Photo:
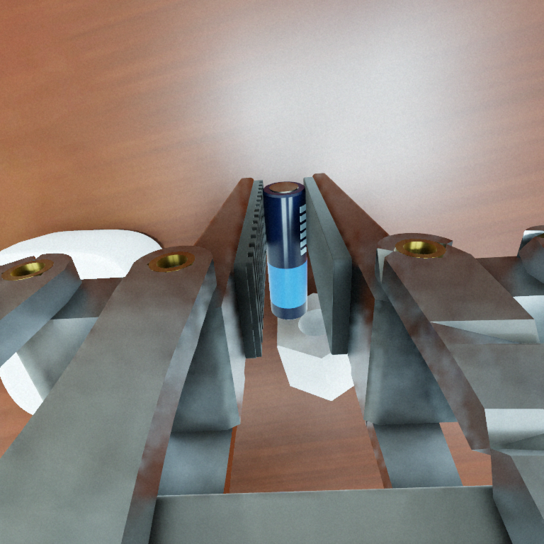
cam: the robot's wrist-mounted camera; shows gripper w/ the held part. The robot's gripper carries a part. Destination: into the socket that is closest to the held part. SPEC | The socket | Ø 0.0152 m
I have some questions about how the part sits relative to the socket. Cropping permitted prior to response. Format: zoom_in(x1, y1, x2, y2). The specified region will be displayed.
zoom_in(190, 160, 420, 390)
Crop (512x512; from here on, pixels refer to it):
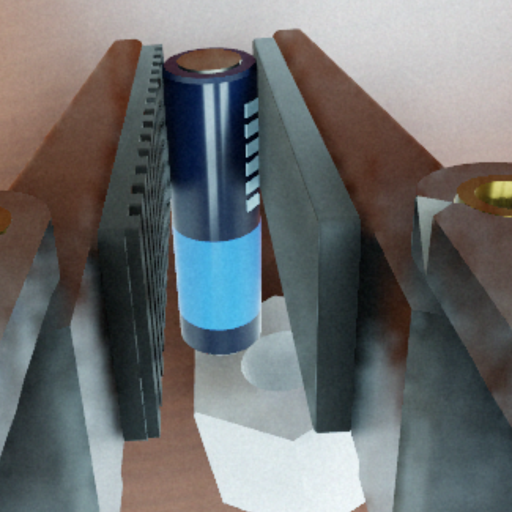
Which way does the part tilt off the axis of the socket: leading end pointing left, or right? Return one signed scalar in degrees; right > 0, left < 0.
-10.0
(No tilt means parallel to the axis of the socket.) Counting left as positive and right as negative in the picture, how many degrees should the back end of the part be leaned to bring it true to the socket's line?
10.0°
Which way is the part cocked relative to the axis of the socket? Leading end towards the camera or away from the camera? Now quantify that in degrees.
0.9 degrees towards
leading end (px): [221, 337]
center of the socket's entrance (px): [282, 360]
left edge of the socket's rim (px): [241, 369]
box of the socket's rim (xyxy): [241, 331, 325, 391]
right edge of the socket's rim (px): [324, 350]
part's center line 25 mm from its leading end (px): [216, 215]
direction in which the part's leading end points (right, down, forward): [0.06, 0.84, 0.54]
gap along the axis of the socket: 7.9 mm
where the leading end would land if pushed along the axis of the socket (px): [230, 369]
